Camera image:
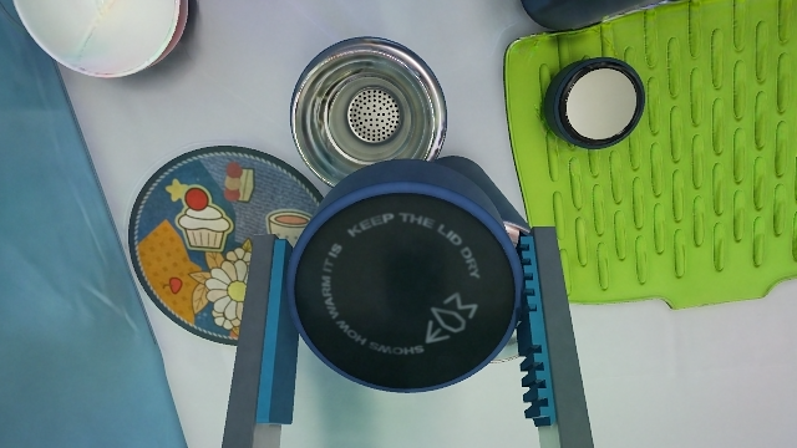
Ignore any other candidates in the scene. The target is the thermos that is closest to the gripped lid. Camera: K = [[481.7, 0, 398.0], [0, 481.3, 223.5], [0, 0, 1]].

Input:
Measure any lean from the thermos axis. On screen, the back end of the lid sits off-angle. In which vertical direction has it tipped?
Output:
Down
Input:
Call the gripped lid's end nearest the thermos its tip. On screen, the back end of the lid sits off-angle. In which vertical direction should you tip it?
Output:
Up
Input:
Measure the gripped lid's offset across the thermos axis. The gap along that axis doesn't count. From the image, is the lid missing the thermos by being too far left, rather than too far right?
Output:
No
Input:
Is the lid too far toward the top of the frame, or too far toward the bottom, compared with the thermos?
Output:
Too far toward the bottom
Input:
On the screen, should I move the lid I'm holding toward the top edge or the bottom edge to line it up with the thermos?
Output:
top
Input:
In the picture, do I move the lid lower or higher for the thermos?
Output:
Move it higher in the picture.
